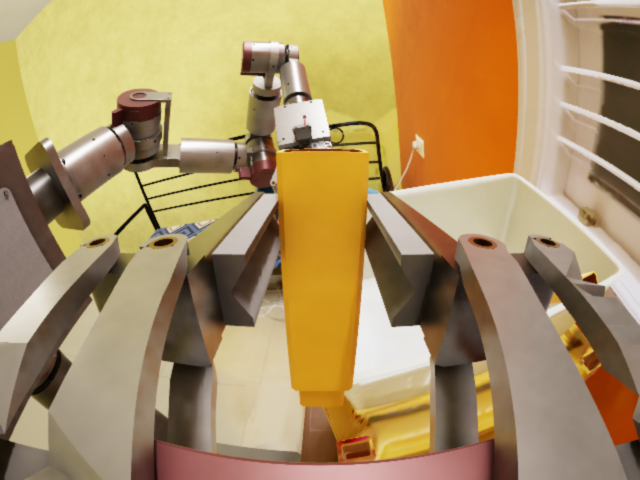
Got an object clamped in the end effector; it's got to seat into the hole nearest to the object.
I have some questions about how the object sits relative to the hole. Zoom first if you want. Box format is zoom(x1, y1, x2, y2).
zoom(220, 250, 450, 480)
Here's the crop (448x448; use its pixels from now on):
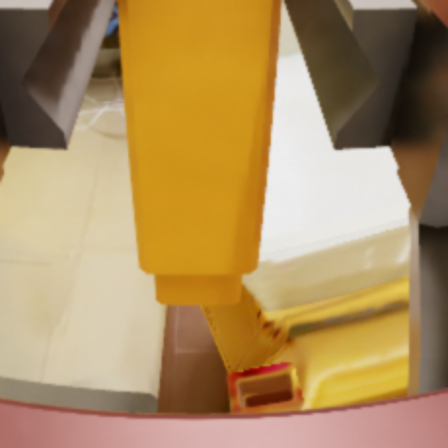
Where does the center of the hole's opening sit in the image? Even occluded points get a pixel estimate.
[265, 389]
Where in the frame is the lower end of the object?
[198, 285]
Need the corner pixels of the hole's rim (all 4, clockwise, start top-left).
[235, 378], [289, 369], [295, 400], [239, 409]
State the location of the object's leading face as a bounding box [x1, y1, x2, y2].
[155, 266, 240, 304]
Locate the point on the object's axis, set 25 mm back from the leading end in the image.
[198, 234]
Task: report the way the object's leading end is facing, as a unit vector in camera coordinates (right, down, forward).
[0.00, 0.93, 0.36]
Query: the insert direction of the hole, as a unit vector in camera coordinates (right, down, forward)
[0.16, 0.83, 0.54]
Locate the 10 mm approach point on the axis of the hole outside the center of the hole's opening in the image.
[263, 384]
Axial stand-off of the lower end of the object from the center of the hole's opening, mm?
Hard to tell when looking along the axis: probably 99 to 130 mm. A side view would settle it.
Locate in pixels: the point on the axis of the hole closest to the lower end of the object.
[241, 296]
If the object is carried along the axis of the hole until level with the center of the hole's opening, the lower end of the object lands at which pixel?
[237, 382]
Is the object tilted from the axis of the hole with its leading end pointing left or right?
Left
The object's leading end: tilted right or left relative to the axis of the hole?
Left
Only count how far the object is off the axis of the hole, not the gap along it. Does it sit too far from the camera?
Yes.
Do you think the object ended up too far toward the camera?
No
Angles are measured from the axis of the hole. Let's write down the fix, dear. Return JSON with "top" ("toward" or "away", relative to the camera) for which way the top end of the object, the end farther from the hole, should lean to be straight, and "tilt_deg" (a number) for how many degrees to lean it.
{"top": "toward", "tilt_deg": 9.7}
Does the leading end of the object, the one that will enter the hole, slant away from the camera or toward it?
toward
